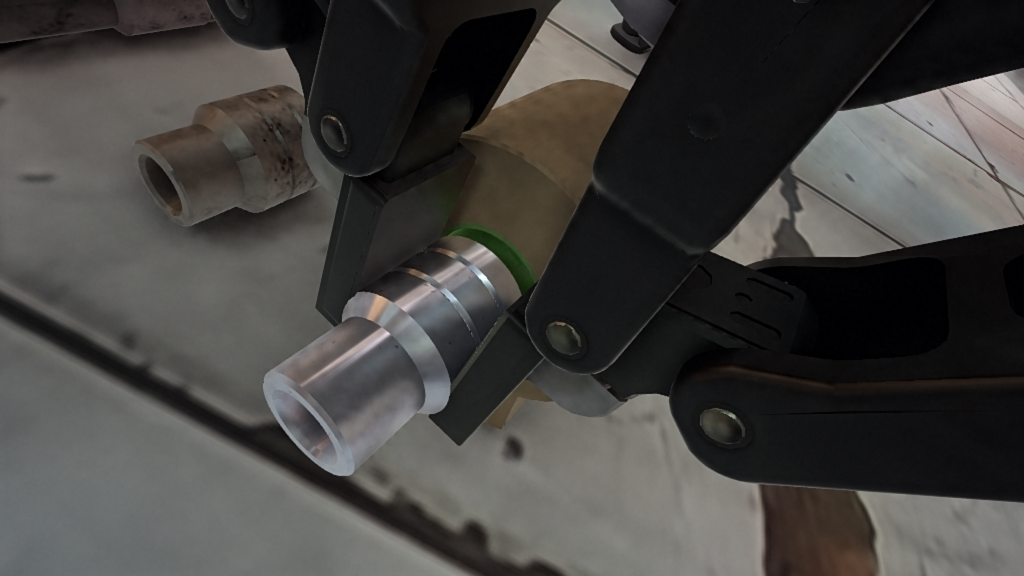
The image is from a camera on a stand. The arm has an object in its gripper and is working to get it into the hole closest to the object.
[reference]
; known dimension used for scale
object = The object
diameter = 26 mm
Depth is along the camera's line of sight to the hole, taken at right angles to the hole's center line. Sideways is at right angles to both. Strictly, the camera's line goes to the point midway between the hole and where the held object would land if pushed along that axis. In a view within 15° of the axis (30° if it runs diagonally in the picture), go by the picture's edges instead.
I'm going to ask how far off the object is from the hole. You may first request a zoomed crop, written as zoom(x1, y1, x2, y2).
zoom(200, 70, 590, 460)
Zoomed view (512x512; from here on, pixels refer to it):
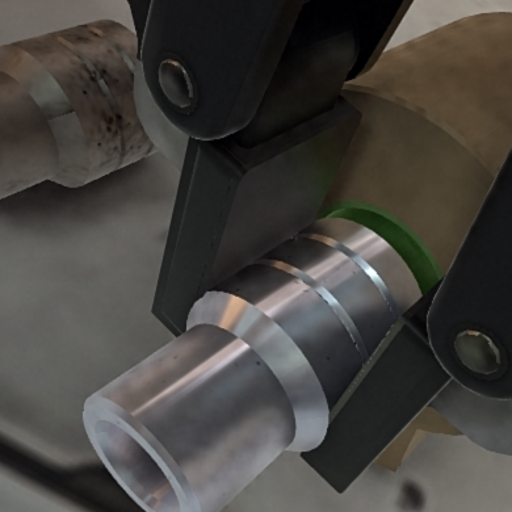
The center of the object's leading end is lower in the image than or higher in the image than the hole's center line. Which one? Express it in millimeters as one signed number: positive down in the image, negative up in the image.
-0.4
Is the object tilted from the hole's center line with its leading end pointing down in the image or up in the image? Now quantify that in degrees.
down, 0.5 degrees
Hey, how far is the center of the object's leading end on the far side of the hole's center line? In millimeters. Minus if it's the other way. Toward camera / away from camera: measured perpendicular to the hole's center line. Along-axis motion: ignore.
-2.8
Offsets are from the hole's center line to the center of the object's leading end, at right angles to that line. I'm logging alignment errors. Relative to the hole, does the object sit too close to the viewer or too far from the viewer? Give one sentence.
It sits too close to the viewer.
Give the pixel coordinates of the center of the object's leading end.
[360, 290]
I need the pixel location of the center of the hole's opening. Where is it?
[374, 281]
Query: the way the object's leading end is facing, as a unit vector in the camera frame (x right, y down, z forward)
[0.56, -0.49, 0.67]
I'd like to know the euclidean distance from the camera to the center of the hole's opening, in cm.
11.0 cm
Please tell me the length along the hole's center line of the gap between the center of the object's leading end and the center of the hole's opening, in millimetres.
5.8 mm
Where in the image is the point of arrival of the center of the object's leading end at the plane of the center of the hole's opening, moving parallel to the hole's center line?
[381, 272]
